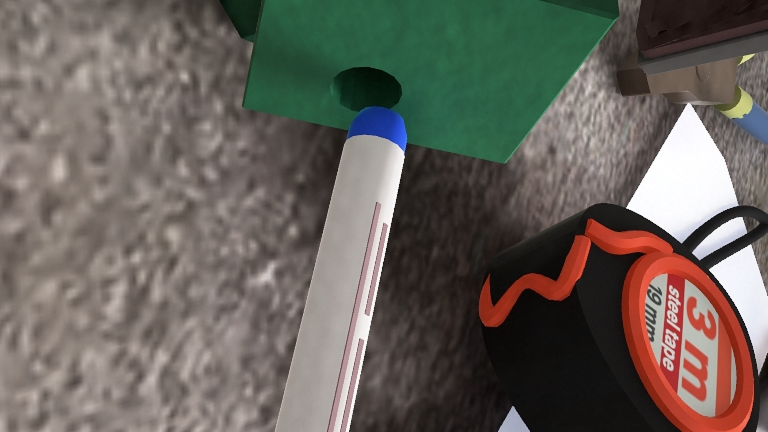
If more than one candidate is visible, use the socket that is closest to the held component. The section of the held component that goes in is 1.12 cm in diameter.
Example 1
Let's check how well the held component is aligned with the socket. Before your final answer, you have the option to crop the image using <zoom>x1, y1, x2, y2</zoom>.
<zoom>200, 0, 490, 290</zoom>
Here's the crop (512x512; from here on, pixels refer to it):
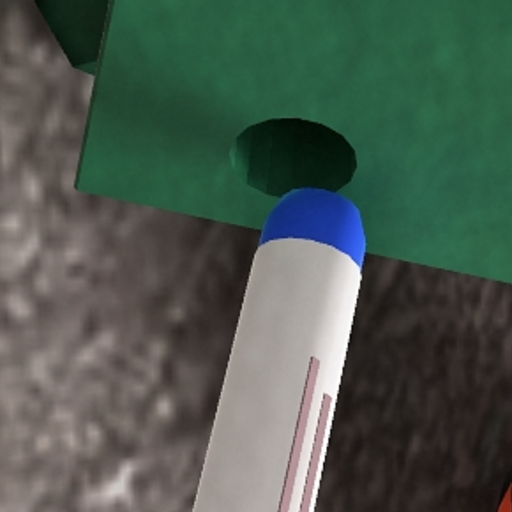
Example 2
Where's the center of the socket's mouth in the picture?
(293, 160)
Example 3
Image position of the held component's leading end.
(323, 197)
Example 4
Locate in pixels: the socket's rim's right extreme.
(357, 166)
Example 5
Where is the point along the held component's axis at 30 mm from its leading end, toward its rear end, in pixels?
(266, 453)
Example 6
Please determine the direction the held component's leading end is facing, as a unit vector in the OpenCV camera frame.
[0.19, -0.90, 0.40]
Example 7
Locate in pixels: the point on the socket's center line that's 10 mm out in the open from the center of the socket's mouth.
(286, 236)
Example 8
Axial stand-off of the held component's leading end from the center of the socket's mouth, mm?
2.9 mm
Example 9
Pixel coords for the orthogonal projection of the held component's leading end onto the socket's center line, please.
(291, 182)
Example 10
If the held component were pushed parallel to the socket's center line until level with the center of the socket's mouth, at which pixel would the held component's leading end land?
(324, 175)
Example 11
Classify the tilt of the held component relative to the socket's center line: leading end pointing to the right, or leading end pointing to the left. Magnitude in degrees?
right, 7 degrees
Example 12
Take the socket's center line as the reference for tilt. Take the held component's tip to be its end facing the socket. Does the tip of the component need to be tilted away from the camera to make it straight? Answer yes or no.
yes
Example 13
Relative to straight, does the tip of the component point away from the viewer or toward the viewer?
toward
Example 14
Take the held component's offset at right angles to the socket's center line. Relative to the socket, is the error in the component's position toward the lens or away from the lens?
Away from the lens
